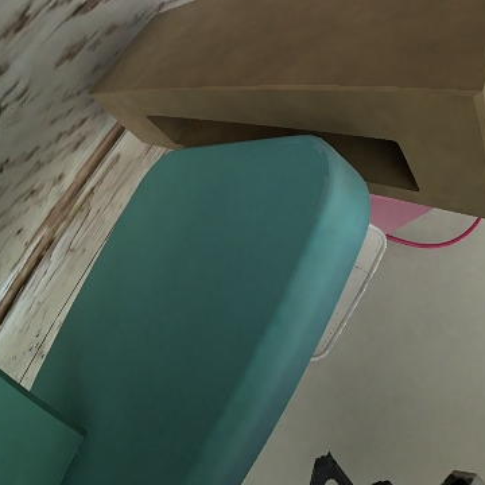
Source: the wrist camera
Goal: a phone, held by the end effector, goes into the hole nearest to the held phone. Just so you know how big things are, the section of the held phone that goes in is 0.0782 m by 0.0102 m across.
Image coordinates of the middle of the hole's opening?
x=243, y=141

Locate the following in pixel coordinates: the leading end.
x=236, y=155

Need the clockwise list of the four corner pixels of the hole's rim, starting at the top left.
x=143, y=114, x=396, y=139, x=421, y=192, x=174, y=143

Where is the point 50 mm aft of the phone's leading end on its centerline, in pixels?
x=129, y=355

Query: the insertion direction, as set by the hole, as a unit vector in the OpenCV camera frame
[0.52, -0.80, 0.30]

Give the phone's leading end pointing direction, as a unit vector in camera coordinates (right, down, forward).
[0.44, -0.84, 0.32]

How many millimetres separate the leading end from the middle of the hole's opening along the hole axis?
3.9 mm

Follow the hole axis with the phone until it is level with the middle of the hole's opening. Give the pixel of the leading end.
x=245, y=141

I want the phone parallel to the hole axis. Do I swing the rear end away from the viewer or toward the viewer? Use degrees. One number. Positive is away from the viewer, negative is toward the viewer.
1

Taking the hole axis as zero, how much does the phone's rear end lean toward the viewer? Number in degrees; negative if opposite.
1

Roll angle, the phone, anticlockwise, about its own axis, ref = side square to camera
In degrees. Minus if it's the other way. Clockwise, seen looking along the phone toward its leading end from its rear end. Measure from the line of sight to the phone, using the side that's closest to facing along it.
-27

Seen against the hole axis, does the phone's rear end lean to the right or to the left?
right

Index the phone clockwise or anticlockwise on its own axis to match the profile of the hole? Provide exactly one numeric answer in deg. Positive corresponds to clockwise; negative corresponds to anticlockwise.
11

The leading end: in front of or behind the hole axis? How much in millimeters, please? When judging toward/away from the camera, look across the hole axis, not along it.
in front, 0.8 mm

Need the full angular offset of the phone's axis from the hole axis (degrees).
5 degrees
